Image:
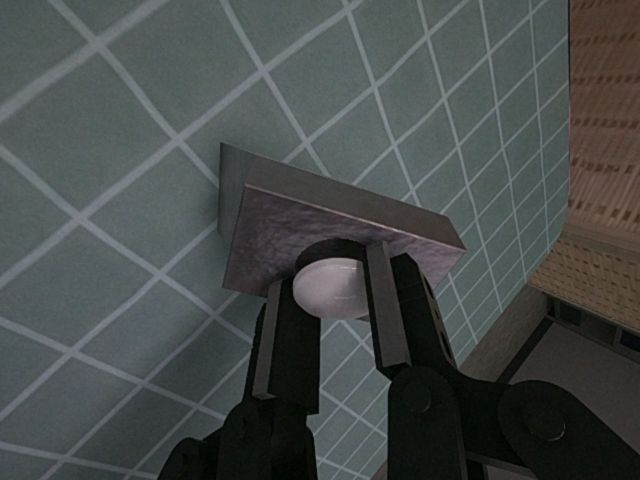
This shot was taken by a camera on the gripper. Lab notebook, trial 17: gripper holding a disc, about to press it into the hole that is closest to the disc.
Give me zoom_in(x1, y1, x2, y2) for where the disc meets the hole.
zoom_in(280, 180, 430, 330)
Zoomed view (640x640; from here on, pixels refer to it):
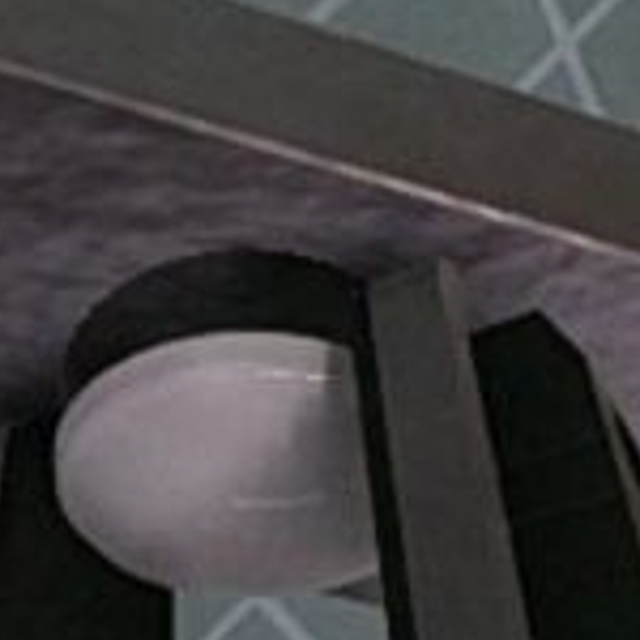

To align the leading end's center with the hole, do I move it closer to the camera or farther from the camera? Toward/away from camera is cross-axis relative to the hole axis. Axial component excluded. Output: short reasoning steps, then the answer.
Leading end at (249, 409), hole at (242, 394)
Gap along the axis ≈ 4.5 mm
Pushed straight in, it lands at (247, 370)
Its miss has a component of 23.4 px closer to the camera
Scale that way ≈ 8.89 px/mm
Offset = 23.4 / 8.89 = 2.6 mm
=> Farther

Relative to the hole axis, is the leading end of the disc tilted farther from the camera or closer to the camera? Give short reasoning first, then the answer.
If it were straight, the disc would be seen about 45° from end-on
It's seen about 51° from end-on
Its back end leans 51 - 45 = 6° farther from the camera, so its leading end points closer to the camera
=> Closer

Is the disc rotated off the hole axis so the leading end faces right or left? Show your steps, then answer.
Leading end at (249, 409)
10 mm back along its center line: (250, 516)
If it were straight, that would be at (253, 507)
The difference has a component of 3.9 px left
At about 13.73 px/mm, that's 3.9 / 13.73 = 0.3 mm
Its back end leans asin(0.3 / 10) = 2° that way, so its leading end points right
=> Right

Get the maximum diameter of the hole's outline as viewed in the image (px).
368 px

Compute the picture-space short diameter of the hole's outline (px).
265 px

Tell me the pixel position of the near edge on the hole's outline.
(235, 249)

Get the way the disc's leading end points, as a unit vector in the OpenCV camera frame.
[0.03, -0.70, 0.71]

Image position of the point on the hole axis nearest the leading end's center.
(244, 433)
